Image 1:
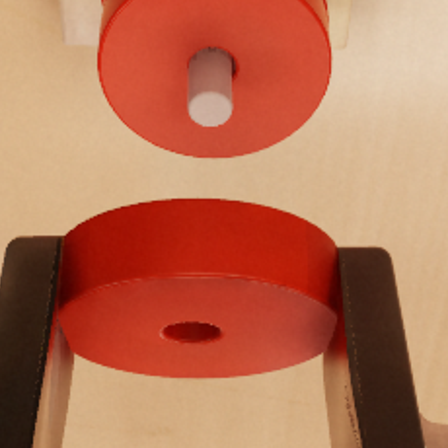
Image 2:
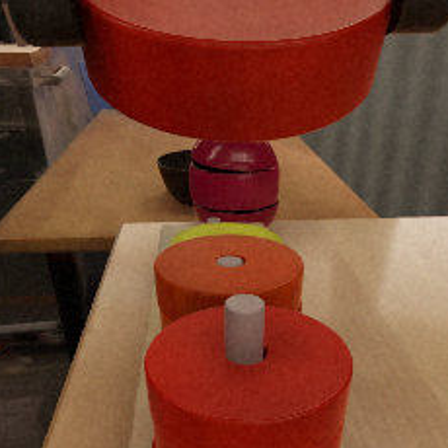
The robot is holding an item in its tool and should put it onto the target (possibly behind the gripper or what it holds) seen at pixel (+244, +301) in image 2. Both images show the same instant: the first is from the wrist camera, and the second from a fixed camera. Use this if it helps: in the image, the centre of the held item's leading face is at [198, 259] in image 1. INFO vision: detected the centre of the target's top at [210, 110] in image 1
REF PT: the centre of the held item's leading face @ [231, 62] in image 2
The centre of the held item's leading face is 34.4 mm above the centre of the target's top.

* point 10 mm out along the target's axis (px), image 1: [210, 152]
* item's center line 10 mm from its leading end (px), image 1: [197, 331]
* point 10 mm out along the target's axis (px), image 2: [245, 244]
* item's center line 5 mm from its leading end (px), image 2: [232, 19]
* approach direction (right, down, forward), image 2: [-0.01, 0.83, 0.55]
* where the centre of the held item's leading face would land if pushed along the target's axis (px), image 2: [232, 296]
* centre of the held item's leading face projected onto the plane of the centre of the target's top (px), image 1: [198, 99]

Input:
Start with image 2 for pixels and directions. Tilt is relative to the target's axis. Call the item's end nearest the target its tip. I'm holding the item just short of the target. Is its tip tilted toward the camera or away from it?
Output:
Away from the camera.

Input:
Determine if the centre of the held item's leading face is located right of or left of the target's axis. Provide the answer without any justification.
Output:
left

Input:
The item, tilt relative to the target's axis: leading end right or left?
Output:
left

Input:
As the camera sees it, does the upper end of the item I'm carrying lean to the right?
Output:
Yes

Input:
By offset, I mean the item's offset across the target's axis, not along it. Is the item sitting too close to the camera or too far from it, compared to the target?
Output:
Too far

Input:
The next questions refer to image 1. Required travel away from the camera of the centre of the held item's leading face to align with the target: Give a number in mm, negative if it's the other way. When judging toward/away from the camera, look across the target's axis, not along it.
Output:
2.0
